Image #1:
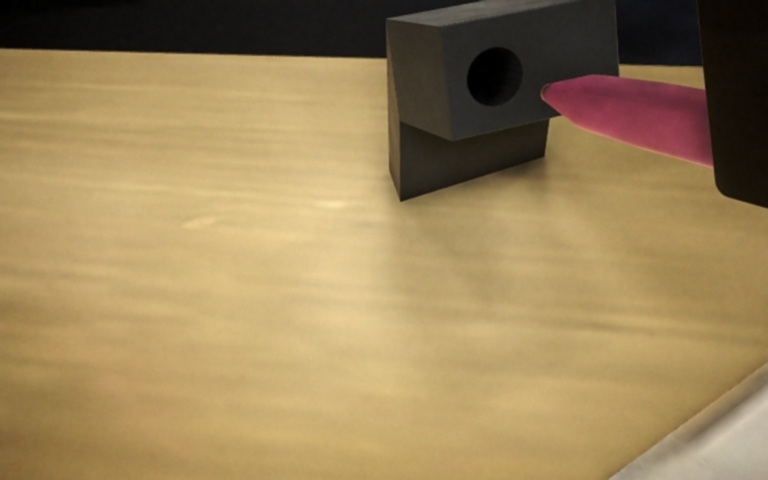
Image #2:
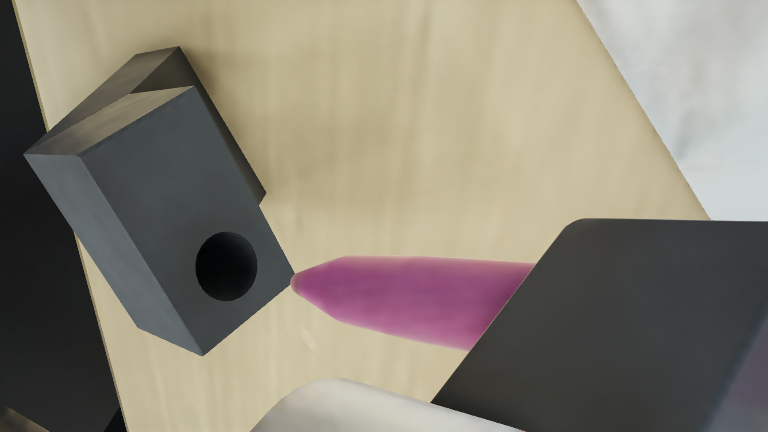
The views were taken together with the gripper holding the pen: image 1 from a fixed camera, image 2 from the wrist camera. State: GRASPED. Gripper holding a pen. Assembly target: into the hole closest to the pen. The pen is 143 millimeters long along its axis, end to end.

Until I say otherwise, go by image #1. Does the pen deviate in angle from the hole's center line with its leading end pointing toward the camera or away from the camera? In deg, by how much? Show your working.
If it were straight, the pen would be seen about 31° from end-on
It's seen about 35° from end-on
Its rear end leans 35 - 31 = 4° away from the camera, so its leading end points toward the camera
=> 4° toward
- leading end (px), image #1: [546, 92]
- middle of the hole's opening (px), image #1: [495, 76]
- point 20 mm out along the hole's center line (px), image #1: [547, 89]
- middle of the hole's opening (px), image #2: [227, 266]
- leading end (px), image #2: [296, 282]
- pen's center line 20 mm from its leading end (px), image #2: [380, 293]
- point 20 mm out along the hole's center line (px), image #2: [292, 282]
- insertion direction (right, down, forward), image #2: [-0.65, -0.07, 0.76]
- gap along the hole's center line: 20.2 mm
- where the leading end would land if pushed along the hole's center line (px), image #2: [230, 266]
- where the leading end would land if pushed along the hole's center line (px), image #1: [493, 79]
